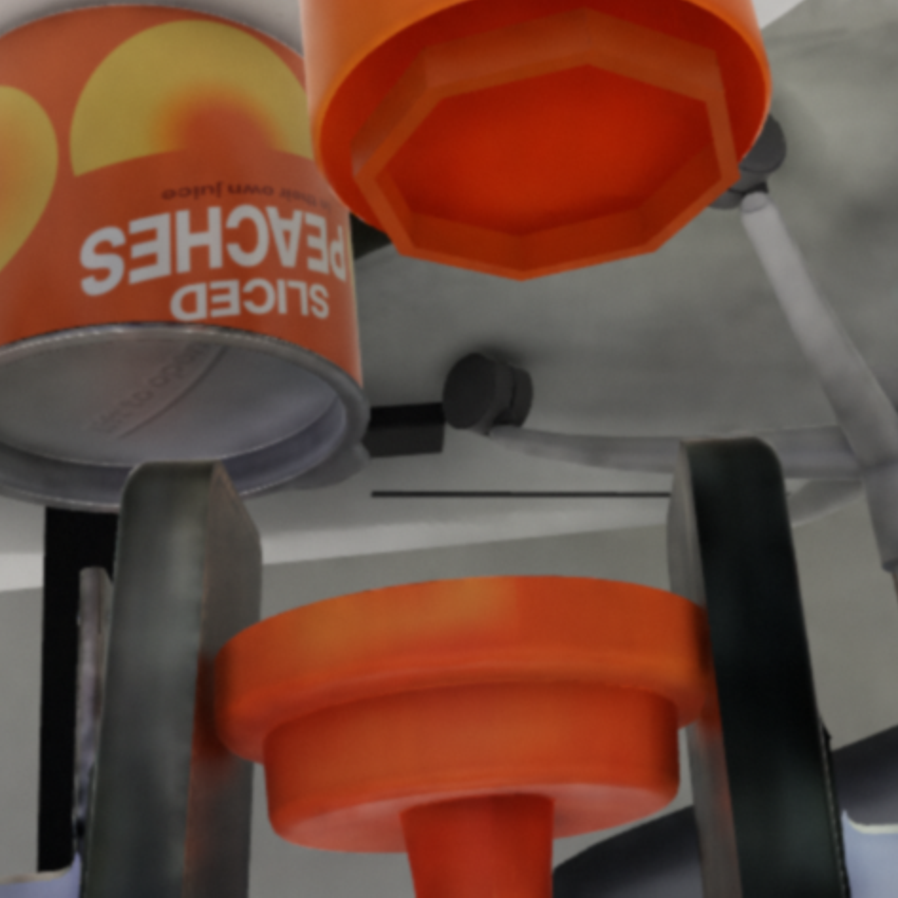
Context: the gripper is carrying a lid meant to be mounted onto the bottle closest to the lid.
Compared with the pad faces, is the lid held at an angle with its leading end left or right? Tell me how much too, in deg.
left, 1°

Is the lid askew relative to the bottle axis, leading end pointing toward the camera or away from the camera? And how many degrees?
toward, 3°

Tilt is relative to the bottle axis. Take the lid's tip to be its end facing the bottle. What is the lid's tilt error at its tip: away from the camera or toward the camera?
The tip is off by 3° toward the camera.

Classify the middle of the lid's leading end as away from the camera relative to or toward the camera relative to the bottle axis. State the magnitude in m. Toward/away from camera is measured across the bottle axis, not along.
away, 0.0108 m

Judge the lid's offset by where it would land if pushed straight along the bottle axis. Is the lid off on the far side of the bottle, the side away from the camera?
Yes

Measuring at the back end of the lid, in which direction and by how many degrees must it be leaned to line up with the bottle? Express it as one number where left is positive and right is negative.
-3°

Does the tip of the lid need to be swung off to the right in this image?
No.

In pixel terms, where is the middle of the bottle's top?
(552, 178)

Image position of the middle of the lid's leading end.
(467, 645)

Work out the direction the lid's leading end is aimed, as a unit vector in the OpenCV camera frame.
[-0.08, -0.90, 0.42]

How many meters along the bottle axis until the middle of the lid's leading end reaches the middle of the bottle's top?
0.0317 m

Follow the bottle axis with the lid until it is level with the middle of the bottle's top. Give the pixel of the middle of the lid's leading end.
(428, 268)
